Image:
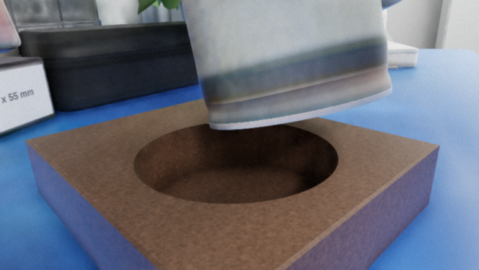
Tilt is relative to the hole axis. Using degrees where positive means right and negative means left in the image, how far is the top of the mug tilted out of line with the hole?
-11.4°

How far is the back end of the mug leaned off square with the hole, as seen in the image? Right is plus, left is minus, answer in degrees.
-11.4°

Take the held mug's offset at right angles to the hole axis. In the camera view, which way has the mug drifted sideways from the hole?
To the right

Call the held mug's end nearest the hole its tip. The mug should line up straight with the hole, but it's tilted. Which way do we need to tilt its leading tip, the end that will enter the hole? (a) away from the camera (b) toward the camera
a

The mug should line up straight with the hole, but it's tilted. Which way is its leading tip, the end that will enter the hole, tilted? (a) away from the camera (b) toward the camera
b

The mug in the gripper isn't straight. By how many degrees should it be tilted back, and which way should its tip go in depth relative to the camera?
9.7°, tip away from the camera

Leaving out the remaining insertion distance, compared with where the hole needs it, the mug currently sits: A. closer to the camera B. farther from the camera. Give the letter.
B

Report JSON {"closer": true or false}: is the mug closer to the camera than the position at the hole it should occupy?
{"closer": false}

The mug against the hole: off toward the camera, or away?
away
